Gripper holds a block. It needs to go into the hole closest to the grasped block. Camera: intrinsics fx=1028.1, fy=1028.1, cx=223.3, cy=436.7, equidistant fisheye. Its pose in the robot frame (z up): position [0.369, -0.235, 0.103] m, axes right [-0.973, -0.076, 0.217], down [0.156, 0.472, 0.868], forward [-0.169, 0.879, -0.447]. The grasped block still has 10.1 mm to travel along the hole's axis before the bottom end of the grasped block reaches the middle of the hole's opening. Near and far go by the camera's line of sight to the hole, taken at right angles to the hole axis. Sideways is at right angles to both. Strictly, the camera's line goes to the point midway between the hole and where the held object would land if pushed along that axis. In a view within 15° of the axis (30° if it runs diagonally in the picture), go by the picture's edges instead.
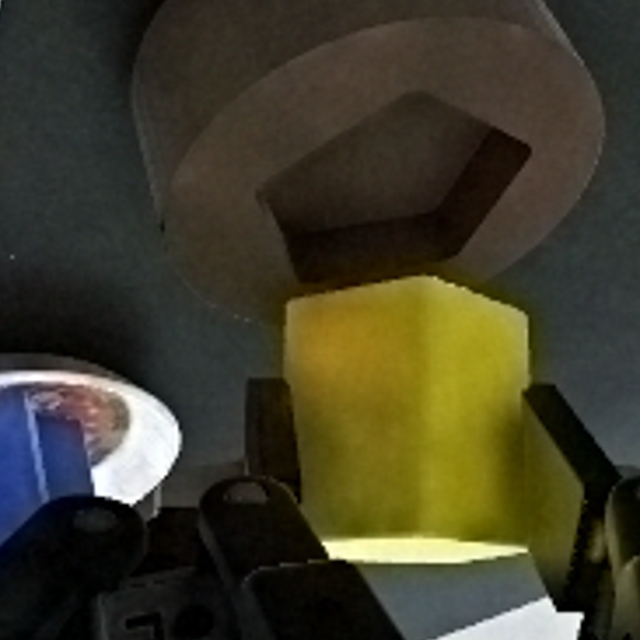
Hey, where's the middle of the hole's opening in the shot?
(393, 198)

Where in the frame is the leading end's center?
(402, 318)

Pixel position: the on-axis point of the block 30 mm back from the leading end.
(402, 493)

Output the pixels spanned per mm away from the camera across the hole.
3.7

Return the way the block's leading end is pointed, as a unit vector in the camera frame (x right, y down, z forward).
[0.04, -0.98, 0.21]

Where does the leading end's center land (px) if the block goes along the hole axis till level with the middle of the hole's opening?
(385, 271)

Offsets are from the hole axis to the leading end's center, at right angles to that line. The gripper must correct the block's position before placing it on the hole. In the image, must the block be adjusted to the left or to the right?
To the right

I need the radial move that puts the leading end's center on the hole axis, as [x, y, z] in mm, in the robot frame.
[2.9, -19.8, 0.0]

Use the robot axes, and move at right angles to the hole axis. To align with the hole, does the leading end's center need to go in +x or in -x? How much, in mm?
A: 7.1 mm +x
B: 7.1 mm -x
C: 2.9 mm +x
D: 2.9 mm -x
C

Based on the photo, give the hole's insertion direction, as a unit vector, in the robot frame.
[0.00, 0.00, -1.00]

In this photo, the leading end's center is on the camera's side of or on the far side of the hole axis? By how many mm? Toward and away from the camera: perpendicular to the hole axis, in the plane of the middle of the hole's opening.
far side, 19.2 mm

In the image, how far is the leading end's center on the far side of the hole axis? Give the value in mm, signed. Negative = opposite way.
19.2

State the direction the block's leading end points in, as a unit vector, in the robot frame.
[-0.23, -0.28, -0.93]

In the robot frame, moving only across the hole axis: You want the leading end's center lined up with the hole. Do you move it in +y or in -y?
-y

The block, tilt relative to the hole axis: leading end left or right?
right

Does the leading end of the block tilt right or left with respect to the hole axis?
right

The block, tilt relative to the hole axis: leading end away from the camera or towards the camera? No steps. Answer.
towards

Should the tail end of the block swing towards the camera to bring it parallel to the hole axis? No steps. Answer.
yes
